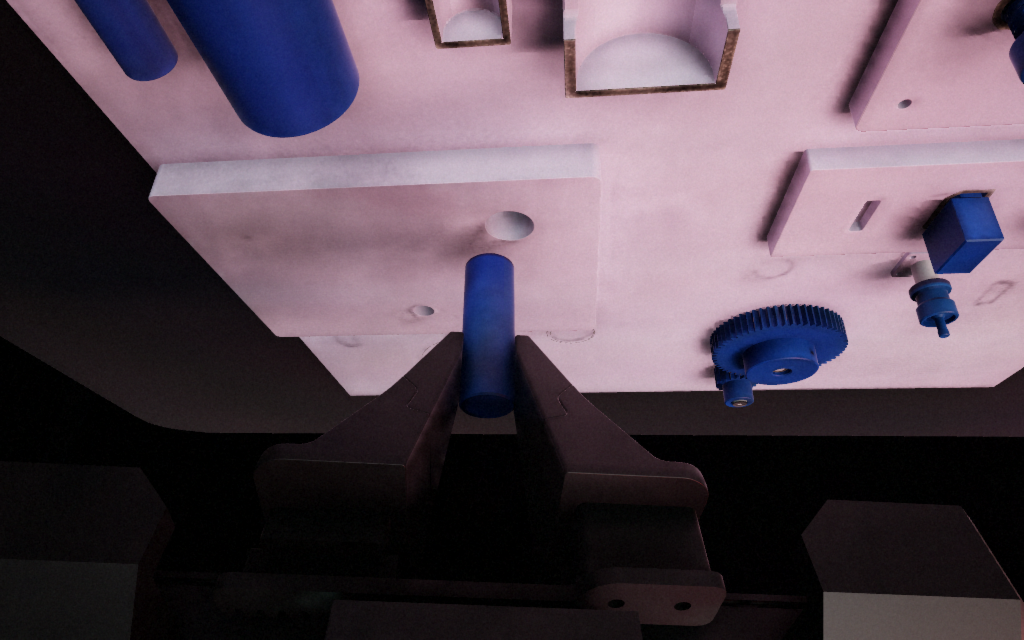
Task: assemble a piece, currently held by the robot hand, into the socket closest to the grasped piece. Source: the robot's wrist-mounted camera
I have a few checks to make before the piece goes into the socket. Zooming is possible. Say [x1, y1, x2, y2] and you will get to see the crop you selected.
[300, 130, 650, 480]
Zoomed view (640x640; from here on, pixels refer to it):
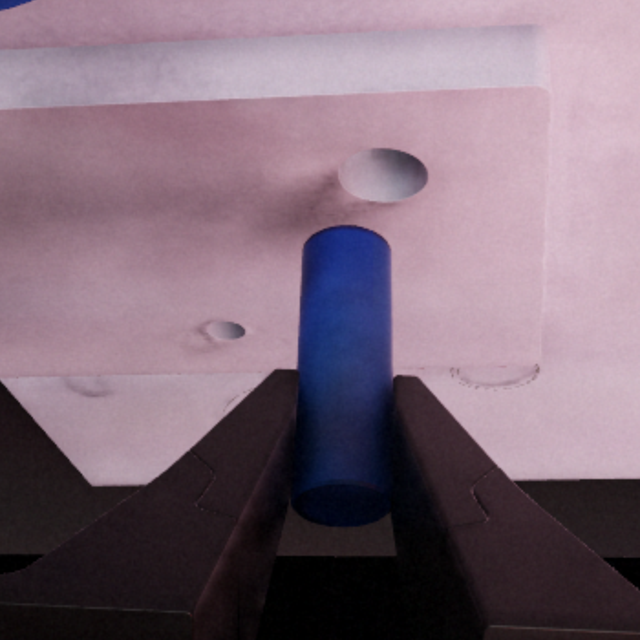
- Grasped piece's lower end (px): [347, 251]
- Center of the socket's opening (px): [383, 176]
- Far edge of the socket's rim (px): [381, 201]
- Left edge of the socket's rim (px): [338, 174]
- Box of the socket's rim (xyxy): [339, 149, 427, 201]
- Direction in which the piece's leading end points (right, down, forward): [-0.01, -0.83, 0.56]
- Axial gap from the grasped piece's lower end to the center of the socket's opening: 22 mm
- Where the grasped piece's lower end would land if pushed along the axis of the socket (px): [351, 150]
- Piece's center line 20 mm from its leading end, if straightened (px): [342, 353]

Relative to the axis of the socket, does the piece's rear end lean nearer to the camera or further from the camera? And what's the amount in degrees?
Nearer, 7°

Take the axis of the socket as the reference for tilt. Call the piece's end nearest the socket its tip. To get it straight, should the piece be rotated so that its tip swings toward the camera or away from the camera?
Toward the camera

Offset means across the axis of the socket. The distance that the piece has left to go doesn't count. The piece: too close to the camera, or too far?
Too close

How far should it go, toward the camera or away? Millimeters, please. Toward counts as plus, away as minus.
-8 mm

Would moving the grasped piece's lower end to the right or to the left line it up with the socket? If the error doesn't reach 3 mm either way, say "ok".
Right

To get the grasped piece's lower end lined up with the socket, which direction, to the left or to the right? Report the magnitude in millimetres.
Right, 6 mm
